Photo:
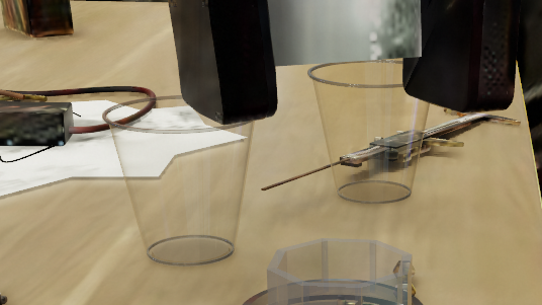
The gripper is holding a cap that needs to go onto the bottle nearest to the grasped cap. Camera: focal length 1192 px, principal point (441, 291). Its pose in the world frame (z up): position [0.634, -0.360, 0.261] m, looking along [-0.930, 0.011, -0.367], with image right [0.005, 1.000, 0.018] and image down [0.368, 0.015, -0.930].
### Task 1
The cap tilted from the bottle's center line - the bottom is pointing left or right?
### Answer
right
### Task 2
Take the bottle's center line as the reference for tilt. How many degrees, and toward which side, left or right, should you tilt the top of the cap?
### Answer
4 degrees, right
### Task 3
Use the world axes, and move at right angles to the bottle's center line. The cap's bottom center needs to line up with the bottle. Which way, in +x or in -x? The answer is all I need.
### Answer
+x
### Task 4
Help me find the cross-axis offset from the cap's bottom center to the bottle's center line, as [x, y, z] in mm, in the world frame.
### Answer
[3.8, 1.6, 0.0]
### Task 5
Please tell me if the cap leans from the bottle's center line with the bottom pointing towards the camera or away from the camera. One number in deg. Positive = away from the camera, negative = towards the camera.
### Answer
-11
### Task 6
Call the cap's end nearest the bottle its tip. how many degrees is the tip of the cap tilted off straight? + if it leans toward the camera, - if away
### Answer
+11°
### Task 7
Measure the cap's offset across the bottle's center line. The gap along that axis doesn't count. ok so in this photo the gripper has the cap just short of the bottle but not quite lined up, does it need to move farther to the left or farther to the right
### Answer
farther to the right
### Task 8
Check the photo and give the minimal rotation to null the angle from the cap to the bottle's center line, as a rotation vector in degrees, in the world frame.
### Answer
[-5, 10, 0]
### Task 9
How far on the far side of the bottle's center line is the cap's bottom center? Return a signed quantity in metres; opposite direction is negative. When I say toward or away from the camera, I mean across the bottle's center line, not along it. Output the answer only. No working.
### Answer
0.0039
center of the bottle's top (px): (340, 261)
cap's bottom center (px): (328, 62)
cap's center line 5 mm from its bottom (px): (325, 25)
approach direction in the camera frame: [-0.02, 0.93, 0.37]
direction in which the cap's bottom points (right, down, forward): [0.06, 0.98, 0.20]
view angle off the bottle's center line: 70 deg
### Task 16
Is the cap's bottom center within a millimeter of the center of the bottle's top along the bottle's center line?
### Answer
no
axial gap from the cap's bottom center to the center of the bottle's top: 0.0277 m
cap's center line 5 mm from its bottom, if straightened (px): (327, 26)
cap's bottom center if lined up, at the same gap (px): (337, 68)
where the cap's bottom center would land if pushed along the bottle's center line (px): (331, 252)
